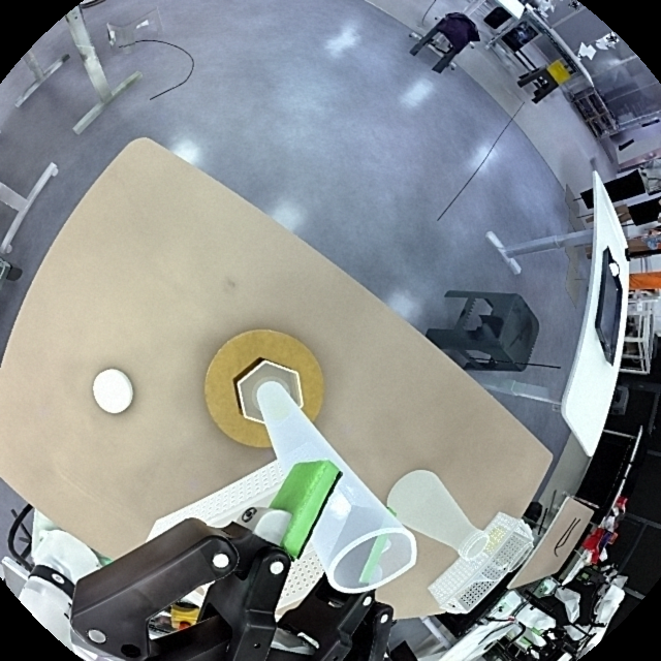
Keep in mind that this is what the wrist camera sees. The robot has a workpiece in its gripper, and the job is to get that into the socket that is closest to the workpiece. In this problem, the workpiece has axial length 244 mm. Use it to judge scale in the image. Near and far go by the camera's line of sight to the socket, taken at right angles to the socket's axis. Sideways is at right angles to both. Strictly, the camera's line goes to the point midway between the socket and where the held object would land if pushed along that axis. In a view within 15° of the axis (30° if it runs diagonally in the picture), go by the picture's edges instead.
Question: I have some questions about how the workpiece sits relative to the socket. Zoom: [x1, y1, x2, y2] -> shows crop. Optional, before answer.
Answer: [180, 250, 490, 560]
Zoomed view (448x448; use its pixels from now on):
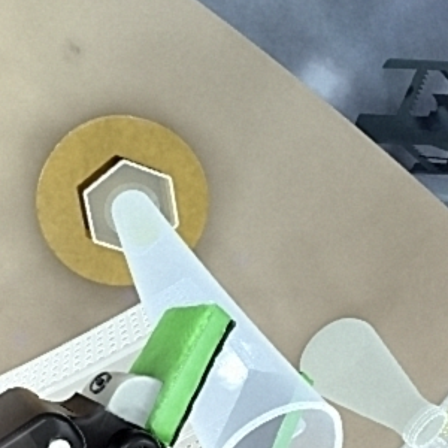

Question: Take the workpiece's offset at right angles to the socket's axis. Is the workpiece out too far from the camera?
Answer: Yes

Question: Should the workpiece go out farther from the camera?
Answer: No

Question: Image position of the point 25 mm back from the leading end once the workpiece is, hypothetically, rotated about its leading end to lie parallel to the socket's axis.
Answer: (135, 217)

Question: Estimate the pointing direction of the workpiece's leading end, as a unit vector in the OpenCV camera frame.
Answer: [-0.33, -0.03, 0.94]

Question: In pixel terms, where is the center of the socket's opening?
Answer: (124, 205)

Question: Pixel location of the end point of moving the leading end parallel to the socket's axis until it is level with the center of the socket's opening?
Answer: (130, 207)

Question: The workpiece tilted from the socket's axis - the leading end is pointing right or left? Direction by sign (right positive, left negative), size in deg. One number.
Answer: 0

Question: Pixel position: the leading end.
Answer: (131, 208)

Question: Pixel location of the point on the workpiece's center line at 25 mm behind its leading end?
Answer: (136, 217)

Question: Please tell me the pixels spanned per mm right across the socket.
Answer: 1.3

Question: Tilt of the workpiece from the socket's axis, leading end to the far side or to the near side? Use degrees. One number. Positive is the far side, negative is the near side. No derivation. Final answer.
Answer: -1
